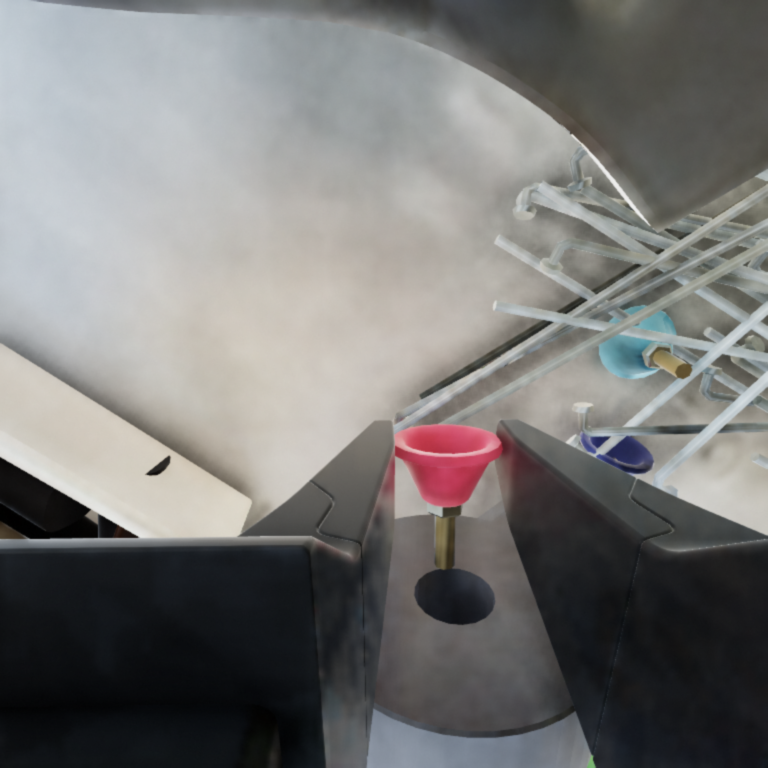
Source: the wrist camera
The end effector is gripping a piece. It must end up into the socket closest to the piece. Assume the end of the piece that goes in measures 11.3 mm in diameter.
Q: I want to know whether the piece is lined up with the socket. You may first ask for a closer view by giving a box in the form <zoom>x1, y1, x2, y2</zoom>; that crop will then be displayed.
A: <zoom>270, 360, 580, 670</zoom>
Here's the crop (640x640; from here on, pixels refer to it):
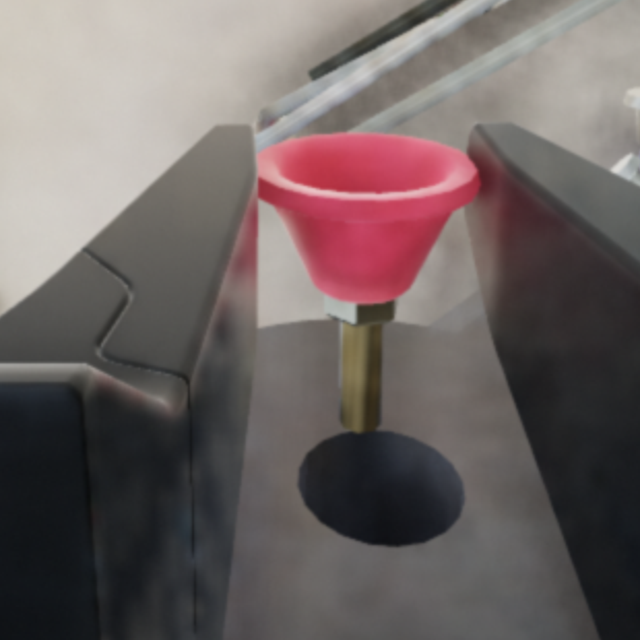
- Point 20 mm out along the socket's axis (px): [392, 315]
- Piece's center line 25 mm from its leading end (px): [362, 194]
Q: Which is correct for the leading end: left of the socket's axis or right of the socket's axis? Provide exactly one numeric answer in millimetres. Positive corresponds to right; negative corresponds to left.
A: -3
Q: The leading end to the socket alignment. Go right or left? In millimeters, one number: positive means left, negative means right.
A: -3
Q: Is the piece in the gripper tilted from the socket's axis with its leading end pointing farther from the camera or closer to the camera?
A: Closer
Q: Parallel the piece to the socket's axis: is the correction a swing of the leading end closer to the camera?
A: No
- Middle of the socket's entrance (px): [380, 483]
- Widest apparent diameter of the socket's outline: 168 px
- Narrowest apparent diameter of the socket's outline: 114 px
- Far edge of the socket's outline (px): [383, 430]
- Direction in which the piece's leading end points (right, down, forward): [0.01, 0.98, 0.20]
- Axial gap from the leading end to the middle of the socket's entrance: 5 mm
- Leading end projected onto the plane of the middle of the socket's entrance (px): [357, 460]
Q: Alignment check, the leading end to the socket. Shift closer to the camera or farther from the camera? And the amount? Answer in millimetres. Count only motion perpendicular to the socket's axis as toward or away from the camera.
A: Closer, 3 mm
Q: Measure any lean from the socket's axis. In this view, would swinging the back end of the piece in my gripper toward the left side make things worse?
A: Yes
